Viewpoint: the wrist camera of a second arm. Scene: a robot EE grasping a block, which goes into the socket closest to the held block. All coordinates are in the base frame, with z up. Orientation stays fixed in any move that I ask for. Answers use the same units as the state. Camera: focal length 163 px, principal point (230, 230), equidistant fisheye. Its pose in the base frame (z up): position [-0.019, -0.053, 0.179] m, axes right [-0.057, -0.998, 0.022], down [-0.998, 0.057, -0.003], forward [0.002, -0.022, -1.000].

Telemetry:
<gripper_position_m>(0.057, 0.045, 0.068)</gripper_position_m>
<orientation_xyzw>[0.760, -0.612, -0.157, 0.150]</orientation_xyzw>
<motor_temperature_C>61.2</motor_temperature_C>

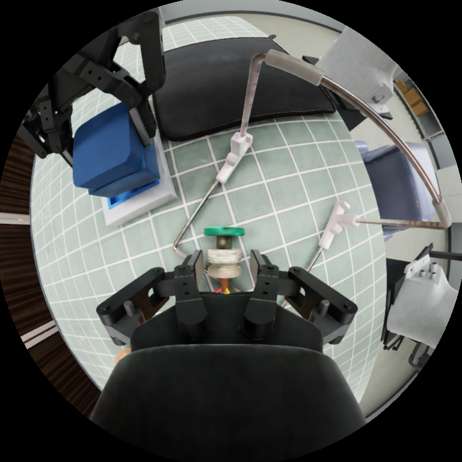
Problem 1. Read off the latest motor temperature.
61.2 C
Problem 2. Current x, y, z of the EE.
(0.057, 0.045, 0.068)
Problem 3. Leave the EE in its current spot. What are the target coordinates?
(0.057, 0.045, 0.068)
